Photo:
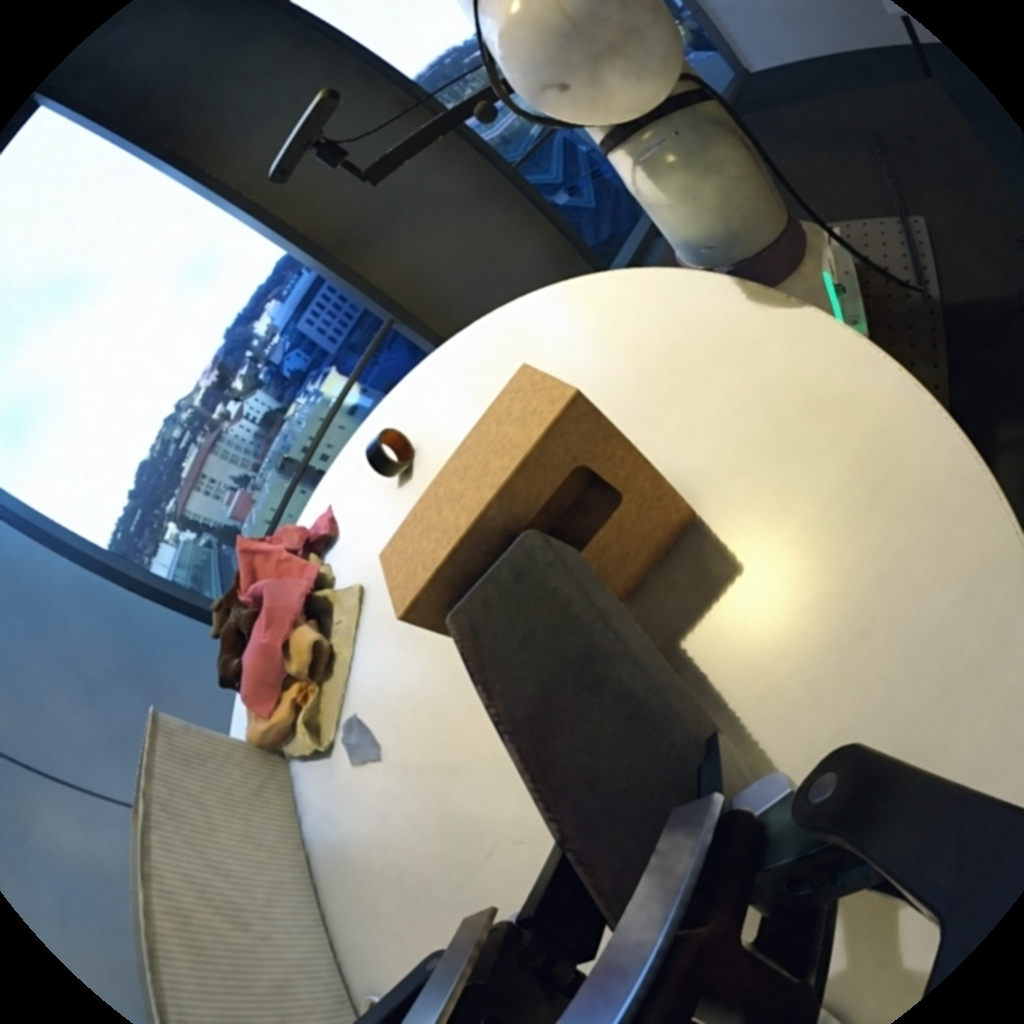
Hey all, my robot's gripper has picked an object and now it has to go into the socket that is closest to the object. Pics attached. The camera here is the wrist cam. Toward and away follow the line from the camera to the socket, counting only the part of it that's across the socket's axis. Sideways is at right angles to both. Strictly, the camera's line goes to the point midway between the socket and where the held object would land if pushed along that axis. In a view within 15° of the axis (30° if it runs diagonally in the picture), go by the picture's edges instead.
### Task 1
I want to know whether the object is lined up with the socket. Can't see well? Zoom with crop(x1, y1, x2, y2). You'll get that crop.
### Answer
crop(240, 300, 800, 860)
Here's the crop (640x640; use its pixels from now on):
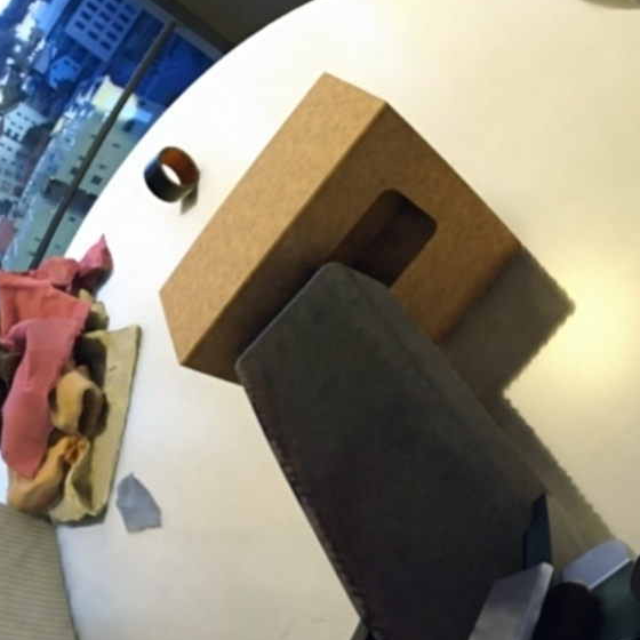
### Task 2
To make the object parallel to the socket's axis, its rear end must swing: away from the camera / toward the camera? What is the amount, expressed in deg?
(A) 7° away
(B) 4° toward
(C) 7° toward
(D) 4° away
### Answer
C
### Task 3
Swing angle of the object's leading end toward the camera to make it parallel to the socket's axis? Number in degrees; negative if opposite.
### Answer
-7
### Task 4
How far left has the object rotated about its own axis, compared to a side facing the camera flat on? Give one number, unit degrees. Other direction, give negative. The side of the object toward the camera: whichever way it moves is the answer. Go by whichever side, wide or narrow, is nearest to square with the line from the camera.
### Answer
27
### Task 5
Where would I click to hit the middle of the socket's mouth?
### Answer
[367, 265]
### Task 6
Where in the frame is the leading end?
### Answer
[306, 322]
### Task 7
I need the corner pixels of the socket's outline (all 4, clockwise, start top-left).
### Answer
[389, 180], [441, 225], [348, 336], [286, 306]
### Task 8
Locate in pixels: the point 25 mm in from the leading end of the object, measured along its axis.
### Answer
[341, 380]
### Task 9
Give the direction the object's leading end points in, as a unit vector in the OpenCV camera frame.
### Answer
[-0.42, -0.58, 0.70]
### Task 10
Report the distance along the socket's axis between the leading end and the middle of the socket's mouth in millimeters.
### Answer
4 mm
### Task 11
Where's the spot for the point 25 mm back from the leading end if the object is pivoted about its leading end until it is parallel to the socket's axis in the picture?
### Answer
[340, 374]
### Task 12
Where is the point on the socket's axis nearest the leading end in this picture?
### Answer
[374, 272]
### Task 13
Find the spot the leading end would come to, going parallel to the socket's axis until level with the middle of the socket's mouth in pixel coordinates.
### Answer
[300, 314]
